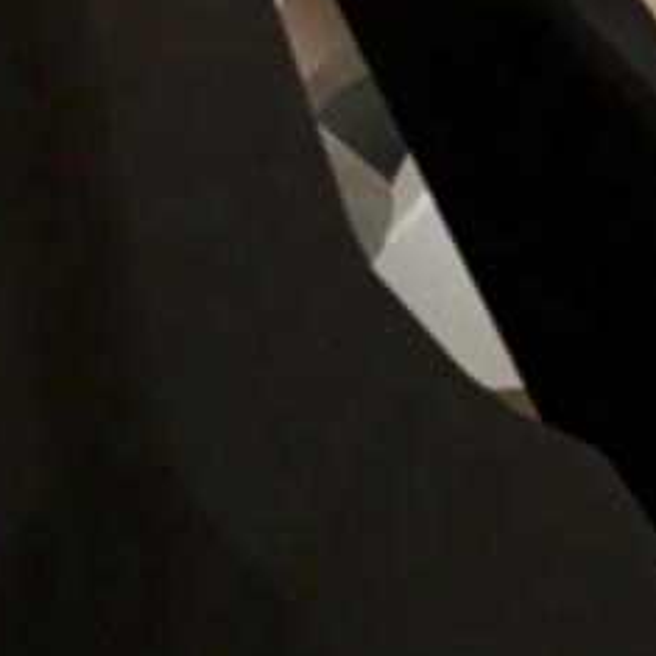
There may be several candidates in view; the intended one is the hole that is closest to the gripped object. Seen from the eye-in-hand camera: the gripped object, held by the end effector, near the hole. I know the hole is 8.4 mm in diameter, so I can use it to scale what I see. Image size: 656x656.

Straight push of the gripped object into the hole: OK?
No. Move the gripped object 4 mm up in the image and 5 mm away from the camera. Then guide it straight in.
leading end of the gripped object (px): [335, 239]
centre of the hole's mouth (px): [352, 146]
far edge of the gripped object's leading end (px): [303, 210]

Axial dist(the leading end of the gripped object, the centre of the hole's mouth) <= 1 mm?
yes
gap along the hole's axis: 1 mm
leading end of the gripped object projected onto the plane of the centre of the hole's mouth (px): [343, 245]
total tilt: 0°
